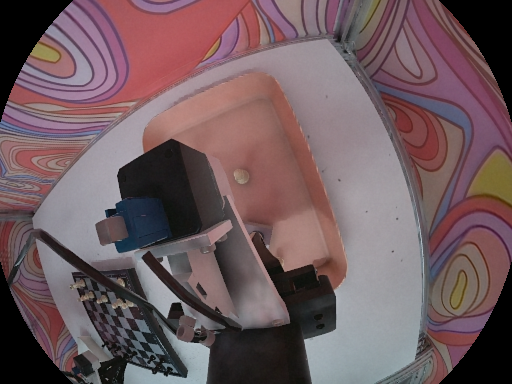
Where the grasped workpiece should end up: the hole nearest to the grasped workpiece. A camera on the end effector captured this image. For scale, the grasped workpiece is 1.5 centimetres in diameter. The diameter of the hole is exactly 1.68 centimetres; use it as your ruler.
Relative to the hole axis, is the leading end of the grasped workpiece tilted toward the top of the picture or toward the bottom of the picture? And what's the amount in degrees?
Can't tell exactly from this view: probably between 43° up and 32° down. A closer look or another angle would help.

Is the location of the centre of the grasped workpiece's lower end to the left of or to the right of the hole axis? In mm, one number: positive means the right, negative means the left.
-0.5

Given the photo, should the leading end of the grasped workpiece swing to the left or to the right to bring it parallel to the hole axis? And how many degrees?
Hard to tell from this view: somewhere between 31° left and 44° right. I'd look again from closer, or from another side.

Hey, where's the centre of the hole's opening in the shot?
[256, 237]

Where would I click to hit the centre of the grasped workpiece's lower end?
[255, 238]

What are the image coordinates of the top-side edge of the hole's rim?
[256, 230]

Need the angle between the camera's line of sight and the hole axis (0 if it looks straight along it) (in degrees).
13

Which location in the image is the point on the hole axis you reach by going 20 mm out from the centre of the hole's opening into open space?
[254, 242]

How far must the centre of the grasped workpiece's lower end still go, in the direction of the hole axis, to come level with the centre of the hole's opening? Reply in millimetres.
Unclear when looking along the axis: about 0 to 10 mm. A look from the side would help.

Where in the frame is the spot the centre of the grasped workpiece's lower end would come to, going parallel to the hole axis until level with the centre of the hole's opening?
[256, 237]

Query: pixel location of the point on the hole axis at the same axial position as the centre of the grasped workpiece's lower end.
[256, 238]
